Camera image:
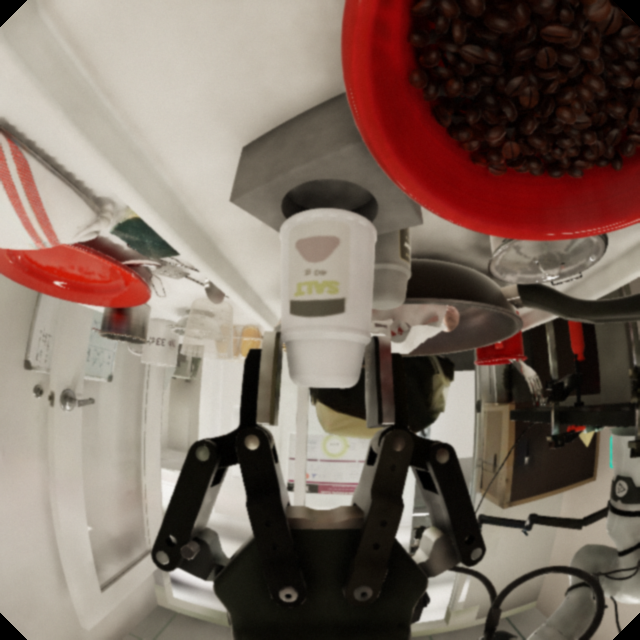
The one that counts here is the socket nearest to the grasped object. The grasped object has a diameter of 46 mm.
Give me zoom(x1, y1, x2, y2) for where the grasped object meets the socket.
zoom(140, 50, 520, 430)
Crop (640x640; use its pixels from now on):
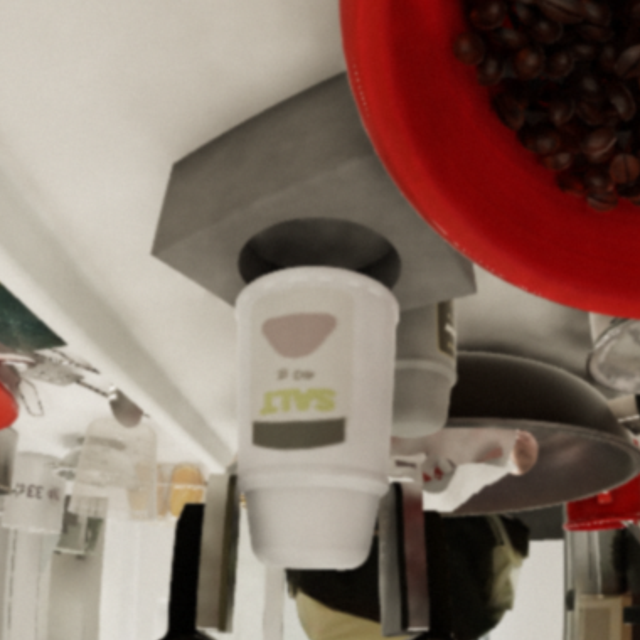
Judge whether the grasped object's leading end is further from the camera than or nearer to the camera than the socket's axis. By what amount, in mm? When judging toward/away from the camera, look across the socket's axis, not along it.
Nearer, 0.3 mm
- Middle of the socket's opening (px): (319, 270)
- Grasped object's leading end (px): (317, 311)
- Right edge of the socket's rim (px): (400, 274)
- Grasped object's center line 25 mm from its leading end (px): (314, 393)
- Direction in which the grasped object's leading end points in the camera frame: [0.03, -0.97, 0.23]
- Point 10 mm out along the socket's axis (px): (318, 298)
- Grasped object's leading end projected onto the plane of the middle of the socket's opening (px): (318, 269)
